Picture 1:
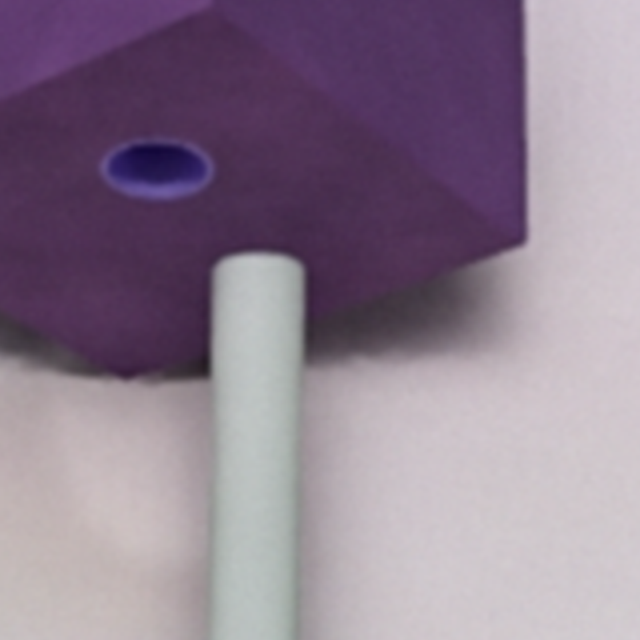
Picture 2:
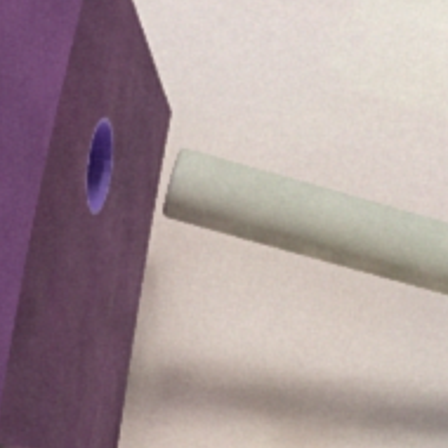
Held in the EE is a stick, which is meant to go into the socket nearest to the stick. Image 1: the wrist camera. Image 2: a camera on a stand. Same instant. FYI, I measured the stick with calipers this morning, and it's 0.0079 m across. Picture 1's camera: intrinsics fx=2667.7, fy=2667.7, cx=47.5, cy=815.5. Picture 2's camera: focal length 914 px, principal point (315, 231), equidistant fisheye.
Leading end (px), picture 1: (258, 265)
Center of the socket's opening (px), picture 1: (157, 169)
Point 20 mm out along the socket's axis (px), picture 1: (150, 380)
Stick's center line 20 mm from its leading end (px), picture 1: (255, 489)
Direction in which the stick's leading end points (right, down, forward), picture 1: [0.02, -0.99, 0.10]
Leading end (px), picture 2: (171, 181)
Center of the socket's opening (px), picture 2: (100, 165)
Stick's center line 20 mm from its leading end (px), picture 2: (345, 230)
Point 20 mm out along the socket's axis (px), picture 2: (302, 188)
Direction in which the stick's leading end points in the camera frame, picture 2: [-0.96, -0.27, -0.11]
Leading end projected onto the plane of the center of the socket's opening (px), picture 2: (125, 176)
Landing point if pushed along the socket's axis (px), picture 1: (260, 213)

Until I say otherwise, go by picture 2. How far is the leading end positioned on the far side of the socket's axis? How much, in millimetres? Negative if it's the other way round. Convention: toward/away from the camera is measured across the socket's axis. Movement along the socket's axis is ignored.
11.5

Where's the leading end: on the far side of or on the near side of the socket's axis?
Far side

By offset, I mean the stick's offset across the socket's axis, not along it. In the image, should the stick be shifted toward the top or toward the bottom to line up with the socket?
Toward the top

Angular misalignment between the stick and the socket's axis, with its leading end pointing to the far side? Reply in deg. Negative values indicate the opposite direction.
-7

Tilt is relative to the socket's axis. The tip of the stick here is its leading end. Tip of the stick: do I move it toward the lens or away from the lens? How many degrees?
Away from the lens, 7°

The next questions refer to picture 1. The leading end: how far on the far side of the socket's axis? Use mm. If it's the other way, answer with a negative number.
7.1

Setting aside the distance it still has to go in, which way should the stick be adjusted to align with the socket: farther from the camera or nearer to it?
Nearer
